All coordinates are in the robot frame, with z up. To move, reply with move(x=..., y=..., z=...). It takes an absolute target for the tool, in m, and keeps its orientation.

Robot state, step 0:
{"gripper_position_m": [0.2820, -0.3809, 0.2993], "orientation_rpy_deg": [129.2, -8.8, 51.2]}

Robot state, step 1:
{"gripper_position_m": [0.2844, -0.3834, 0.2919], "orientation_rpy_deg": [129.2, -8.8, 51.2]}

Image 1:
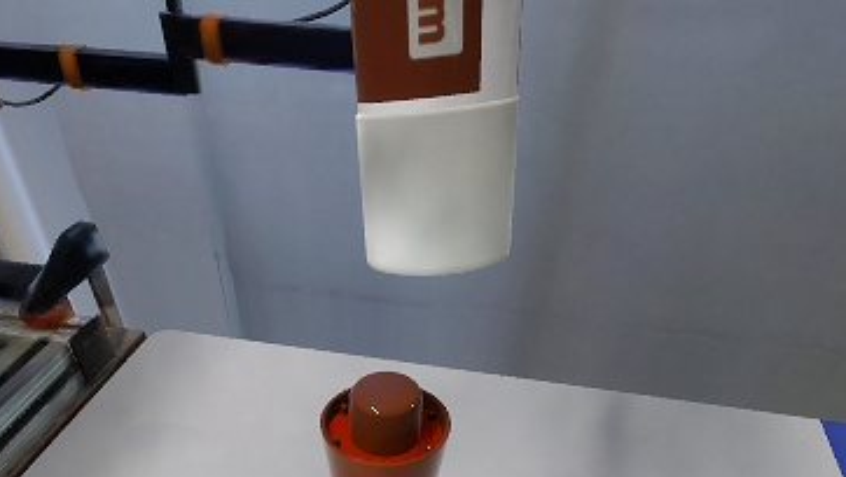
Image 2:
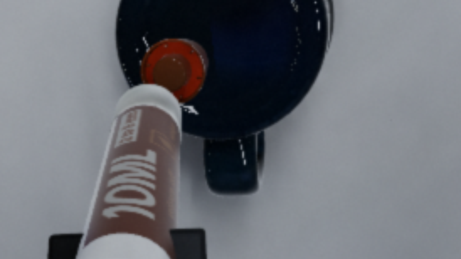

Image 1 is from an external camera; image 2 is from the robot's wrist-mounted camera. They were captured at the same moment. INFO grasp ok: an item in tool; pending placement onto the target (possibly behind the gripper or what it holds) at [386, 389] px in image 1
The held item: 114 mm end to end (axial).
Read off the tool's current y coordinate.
-0.3834 m
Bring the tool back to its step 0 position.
move(x=0.2820, y=-0.3809, z=0.2993)
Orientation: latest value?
[129.2, -8.8, 51.2]
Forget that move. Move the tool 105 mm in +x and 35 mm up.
move(x=0.3894, y=-0.3834, z=0.3269)
